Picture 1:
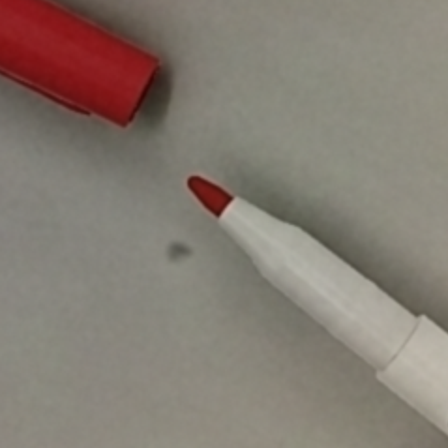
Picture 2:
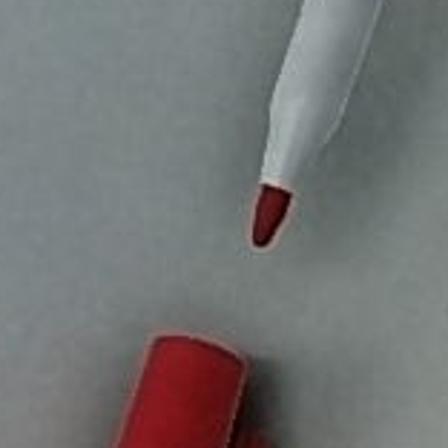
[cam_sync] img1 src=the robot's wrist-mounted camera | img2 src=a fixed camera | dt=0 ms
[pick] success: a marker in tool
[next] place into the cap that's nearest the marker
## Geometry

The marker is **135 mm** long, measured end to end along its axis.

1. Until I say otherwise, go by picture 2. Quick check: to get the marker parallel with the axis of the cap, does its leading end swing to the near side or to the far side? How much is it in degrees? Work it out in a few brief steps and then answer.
Leading end at (258, 247)
20 mm back along its center line: (316, 79)
If it were straight, that would be at (303, 91)
The difference has a component of 20.6 px to the near side
At about 4.19 px/mm, that's 20.6 / 4.19 = 4.9 mm
Its tail end leans asin(4.9 / 20) = 14° that way, so its leading end points to the far side
Final answer: 14° to the near side
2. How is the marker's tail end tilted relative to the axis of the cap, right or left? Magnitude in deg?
3° right
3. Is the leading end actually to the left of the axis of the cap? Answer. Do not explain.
no
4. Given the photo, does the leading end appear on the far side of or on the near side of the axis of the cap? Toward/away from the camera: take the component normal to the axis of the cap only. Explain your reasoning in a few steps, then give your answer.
Picture 2: leading end at (258, 247), cap at (199, 353)
Picture 1: leading end at (188, 178), cap at (143, 94)
Let g be the gap along the axis, d the offset away from picture 2's camera, and s the offset to the right in picture 2
s ≈ 2.8 mm
In picture 2 it looks 12.5 mm out along the axis: 0.96 g - 0.27 d = 12.5
In picture 1 it looks 7.4 mm across the axis (down is positive): -0.65 d + 0.76 s = 7.4
Solving: g = 10.7 mm, d = -8.1 mm
Final answer: near side
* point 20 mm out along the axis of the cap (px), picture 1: (273, 159)
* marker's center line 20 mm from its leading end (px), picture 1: (306, 271)
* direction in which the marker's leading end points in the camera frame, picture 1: [-0.78, -0.61, 0.14]
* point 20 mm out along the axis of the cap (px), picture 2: (248, 192)
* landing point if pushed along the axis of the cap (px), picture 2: (231, 340)
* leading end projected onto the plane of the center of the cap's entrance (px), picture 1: (117, 142)
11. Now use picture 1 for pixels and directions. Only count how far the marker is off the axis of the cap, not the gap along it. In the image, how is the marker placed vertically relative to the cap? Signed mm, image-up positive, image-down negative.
-7.5 mm
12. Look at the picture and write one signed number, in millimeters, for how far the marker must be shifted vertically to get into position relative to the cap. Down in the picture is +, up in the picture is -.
-7.5 mm
